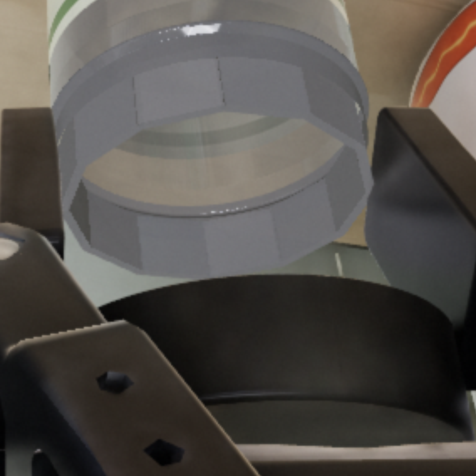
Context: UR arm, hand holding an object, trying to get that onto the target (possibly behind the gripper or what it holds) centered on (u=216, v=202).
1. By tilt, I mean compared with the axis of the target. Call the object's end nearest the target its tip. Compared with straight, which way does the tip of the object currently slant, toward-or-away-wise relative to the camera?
Toward the camera
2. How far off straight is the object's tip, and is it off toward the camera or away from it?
6°, toward the camera
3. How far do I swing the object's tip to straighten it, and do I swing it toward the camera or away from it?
6°, away from the camera
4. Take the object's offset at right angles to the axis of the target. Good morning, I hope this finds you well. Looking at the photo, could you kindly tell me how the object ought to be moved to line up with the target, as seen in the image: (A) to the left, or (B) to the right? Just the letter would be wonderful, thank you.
A
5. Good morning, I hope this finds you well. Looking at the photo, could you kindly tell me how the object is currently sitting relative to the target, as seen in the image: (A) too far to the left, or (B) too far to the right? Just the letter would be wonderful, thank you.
B
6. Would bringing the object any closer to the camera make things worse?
Yes
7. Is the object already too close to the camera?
Yes
